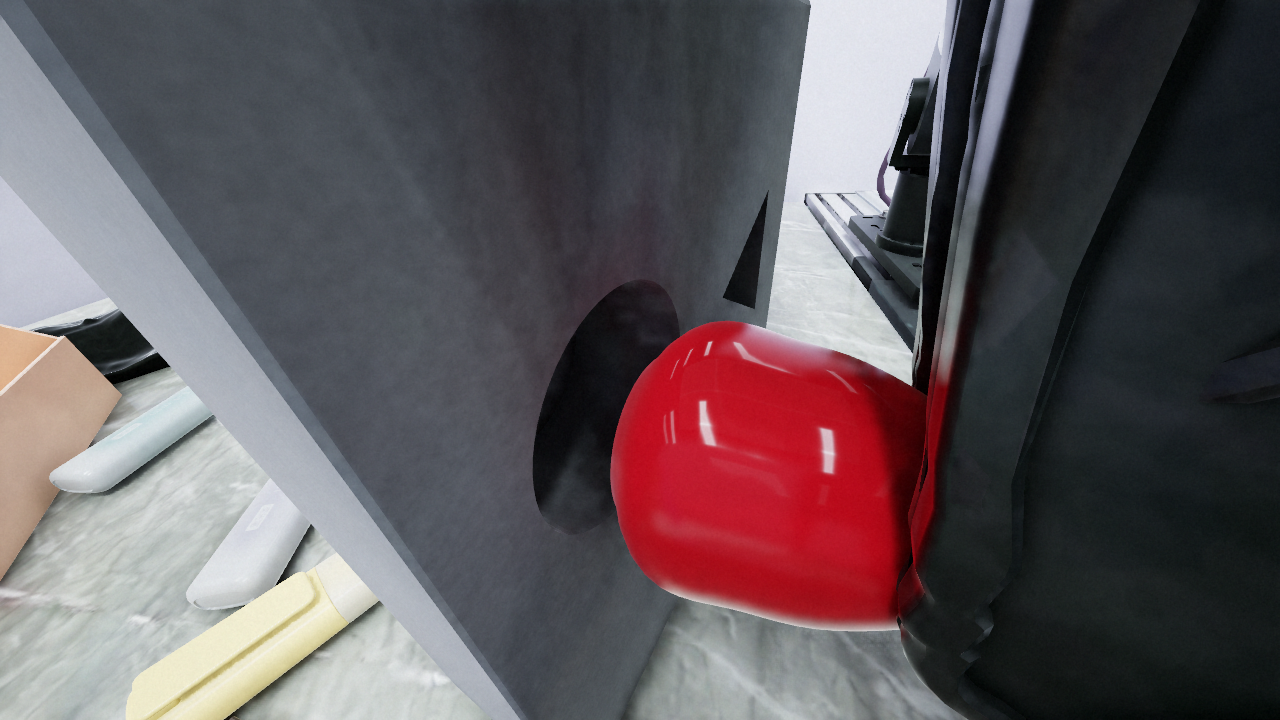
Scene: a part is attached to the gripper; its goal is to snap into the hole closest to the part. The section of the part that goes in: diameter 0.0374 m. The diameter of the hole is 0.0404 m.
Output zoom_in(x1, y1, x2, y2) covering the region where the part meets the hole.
zoom_in(500, 90, 1050, 640)
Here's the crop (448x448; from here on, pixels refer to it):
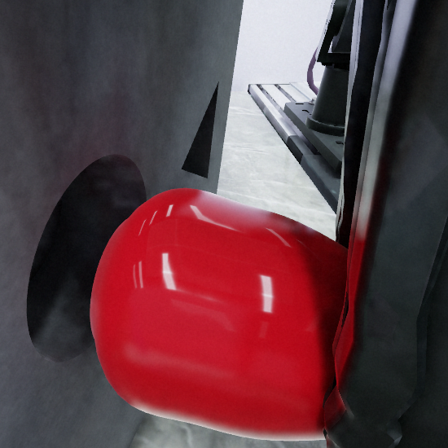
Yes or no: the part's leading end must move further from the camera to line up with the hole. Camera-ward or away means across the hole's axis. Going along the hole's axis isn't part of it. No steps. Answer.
no
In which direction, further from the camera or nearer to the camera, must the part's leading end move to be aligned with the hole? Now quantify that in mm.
nearer, 1.6 mm
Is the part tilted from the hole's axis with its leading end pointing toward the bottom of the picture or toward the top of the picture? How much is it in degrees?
down, 4°
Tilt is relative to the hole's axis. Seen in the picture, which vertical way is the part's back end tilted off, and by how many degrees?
Up, 4°
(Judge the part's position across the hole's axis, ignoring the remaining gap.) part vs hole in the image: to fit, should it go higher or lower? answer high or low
high
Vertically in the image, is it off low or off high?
Low
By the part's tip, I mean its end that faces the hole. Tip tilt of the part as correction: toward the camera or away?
As correction, the tip should be tilted 3° toward the camera.
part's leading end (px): (120, 279)
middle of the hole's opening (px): (101, 258)
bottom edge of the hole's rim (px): (63, 361)
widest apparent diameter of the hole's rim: 219 px
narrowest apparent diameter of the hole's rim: 100 px
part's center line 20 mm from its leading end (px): (227, 309)
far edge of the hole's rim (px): (134, 272)
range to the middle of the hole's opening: 6.4 cm
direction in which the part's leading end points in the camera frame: [-0.87, -0.16, 0.47]
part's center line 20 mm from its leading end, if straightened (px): (225, 319)
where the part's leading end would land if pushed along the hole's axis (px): (100, 271)
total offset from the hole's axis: 2.9 mm
